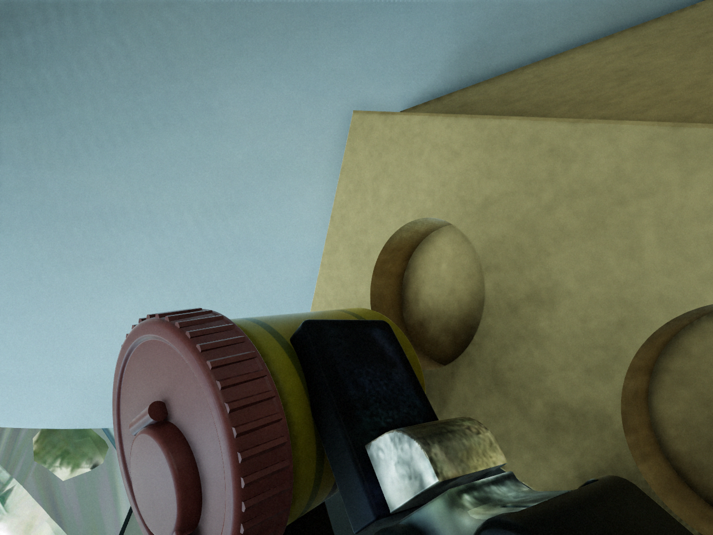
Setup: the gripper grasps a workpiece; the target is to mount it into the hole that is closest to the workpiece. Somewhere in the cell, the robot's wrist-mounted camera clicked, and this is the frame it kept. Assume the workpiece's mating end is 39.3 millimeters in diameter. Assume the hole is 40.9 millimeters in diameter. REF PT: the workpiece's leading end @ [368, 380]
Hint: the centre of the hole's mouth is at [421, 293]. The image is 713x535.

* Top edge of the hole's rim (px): [418, 218]
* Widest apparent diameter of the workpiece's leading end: 152 px
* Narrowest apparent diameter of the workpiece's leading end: 104 px
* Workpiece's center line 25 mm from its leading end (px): [291, 406]
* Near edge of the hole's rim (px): [484, 286]
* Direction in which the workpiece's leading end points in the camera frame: [0.69, -0.07, 0.72]

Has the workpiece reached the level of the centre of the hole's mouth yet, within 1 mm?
No
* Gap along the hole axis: 14 mm
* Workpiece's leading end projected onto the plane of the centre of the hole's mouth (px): [406, 376]
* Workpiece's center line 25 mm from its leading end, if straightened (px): [285, 388]

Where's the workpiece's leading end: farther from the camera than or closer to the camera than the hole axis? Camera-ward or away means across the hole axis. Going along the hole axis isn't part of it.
Farther

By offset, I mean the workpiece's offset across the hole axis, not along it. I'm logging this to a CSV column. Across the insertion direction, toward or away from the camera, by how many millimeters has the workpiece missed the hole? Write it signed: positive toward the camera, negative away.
-6

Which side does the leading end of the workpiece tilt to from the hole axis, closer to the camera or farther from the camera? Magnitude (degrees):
5 degrees farther

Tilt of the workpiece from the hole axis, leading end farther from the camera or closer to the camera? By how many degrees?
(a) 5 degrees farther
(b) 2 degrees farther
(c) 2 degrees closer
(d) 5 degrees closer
a

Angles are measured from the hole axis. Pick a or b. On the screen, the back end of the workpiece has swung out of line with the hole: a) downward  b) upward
a

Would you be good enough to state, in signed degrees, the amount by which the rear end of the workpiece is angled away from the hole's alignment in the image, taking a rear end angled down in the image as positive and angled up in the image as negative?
+9°
